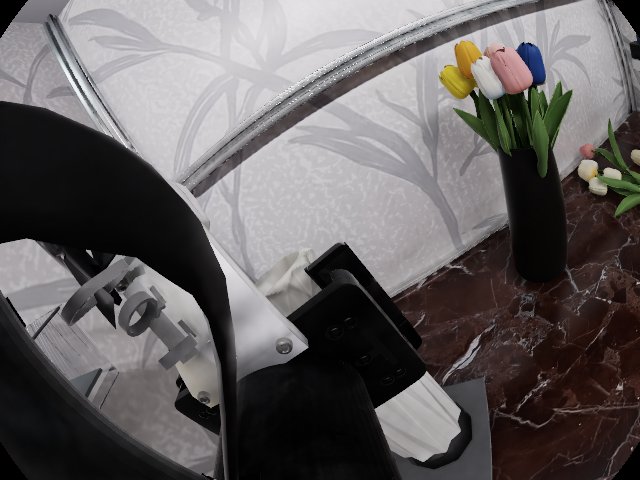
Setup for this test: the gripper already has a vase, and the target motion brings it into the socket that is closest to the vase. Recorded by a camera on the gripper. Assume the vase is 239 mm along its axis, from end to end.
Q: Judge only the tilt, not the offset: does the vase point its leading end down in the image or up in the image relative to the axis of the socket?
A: Down
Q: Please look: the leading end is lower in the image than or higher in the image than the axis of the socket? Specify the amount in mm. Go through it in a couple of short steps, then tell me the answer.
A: Leading end at [427, 428], socket at [435, 433]
Gap along the axis ≈ 18.1 mm
Pushed straight in, it lands at [431, 431]
Its miss has a component of 3.4 px up in the image
Scale that way ≈ 0.76 px/mm
Offset = 3.4 / 0.76 = 4.5 mm
Answer: Higher, 4.5 mm
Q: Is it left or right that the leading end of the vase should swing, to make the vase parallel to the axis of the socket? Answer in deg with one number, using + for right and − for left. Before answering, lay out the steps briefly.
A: Leading end at [427, 428]
50 mm back along its center line: [407, 412]
If it were straight, that would be at [415, 419]
The difference has a component of 6.2 px left
At about 1.01 px/mm, that's 6.2 / 1.01 = 6.1 mm
Its rear end leans asin(6.1 / 50) = 7° that way, so its leading end points right
Answer: -7
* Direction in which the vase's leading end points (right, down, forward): [0.64, 0.74, 0.18]
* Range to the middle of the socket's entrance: 33.5 cm
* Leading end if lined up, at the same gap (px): [431, 430]
